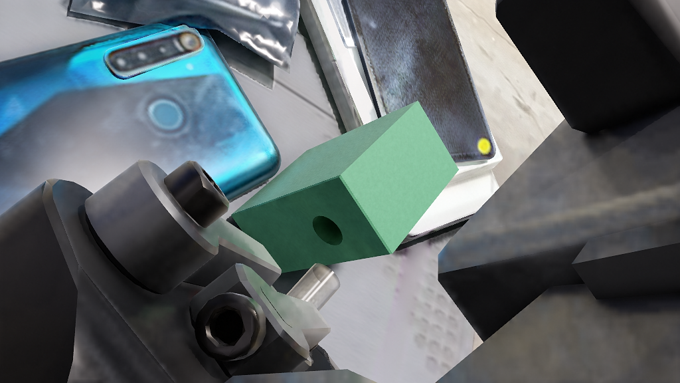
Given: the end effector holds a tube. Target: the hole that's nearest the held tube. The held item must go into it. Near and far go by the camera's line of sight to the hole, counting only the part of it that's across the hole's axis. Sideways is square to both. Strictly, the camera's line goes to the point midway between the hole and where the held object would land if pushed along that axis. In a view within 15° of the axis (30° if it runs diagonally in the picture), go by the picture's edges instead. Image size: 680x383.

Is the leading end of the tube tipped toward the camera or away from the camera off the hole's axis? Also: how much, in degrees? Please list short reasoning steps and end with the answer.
Leading end at x=326, y=276
10 mm back along its center line: x=306, y=298
If it were straight, that would be at x=307, y=298
The difference has a component of 0.8 px away from the camera
At about 1.61 px/mm, that's 0.8 / 1.61 = 0.5 mm
Its back end leans asin(0.5 / 10) = 3° that way, so its leading end points toward the camera
Answer: 3° toward

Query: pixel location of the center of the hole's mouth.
x=327, y=230

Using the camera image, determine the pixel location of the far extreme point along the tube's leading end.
x=320, y=282

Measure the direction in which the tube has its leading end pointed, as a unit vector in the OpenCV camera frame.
[0.58, -0.57, 0.58]

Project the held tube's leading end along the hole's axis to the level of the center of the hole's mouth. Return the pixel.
x=349, y=250
